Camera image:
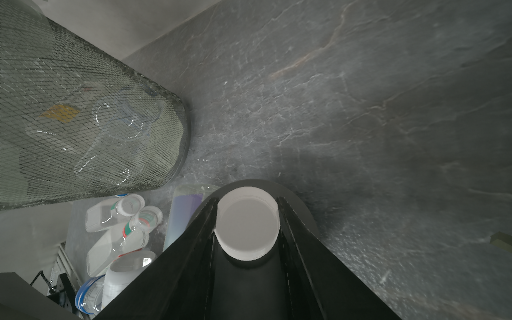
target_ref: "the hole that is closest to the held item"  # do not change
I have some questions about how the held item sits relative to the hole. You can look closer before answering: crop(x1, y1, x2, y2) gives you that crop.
crop(190, 190, 310, 310)
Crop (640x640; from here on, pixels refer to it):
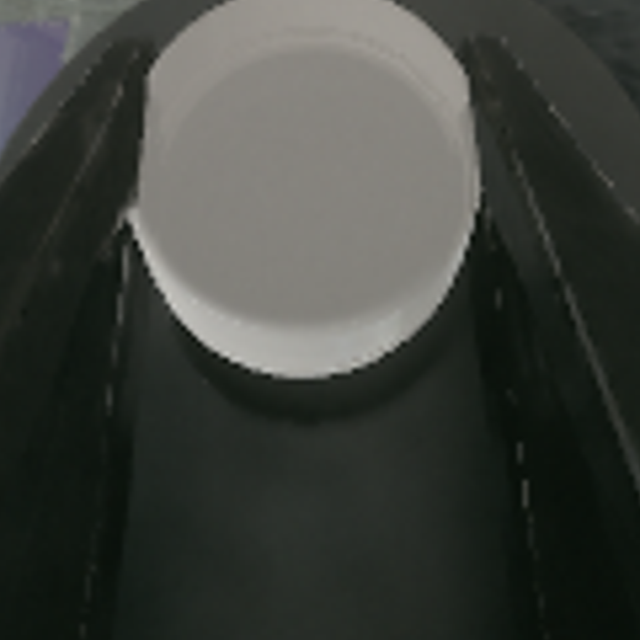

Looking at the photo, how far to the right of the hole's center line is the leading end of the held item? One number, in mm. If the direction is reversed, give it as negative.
0.7

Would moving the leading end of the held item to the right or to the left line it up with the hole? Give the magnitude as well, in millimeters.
left, 0.7 mm

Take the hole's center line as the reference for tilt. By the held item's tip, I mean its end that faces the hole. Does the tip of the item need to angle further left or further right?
Further right

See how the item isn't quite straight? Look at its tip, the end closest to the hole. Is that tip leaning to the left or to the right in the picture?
Left

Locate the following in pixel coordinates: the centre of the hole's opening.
x=316, y=232

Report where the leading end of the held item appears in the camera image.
x=308, y=186

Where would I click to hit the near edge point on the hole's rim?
x=367, y=412

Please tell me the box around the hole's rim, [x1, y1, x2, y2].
[158, 85, 474, 424]

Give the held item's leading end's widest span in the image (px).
338 px

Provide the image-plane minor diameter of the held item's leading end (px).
323 px

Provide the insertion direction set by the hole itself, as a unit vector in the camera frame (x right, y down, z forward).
[0.07, 0.69, 0.72]

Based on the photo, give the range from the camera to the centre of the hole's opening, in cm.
12.6 cm

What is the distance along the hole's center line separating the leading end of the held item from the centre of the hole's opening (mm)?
17.5 mm

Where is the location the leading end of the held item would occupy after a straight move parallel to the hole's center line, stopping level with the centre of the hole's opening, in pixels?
x=322, y=234
